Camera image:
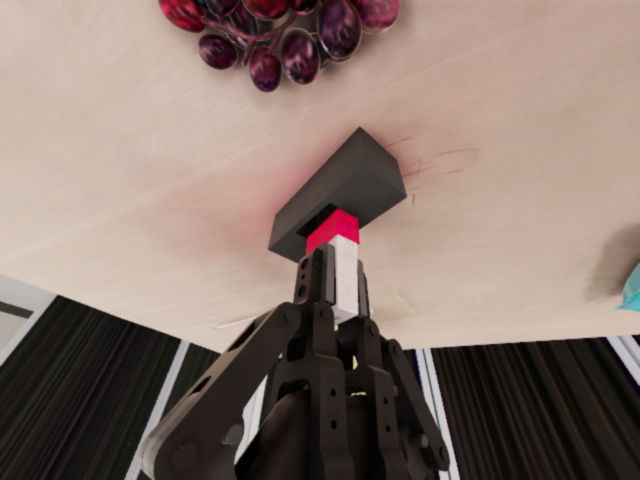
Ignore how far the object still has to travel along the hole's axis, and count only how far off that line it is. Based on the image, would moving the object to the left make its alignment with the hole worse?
No
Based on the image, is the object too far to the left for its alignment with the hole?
No
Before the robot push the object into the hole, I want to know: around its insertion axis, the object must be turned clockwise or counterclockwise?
Clockwise
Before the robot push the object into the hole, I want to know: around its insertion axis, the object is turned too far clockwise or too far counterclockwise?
Too far counterclockwise
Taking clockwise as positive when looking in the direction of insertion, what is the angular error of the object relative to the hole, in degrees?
-6°
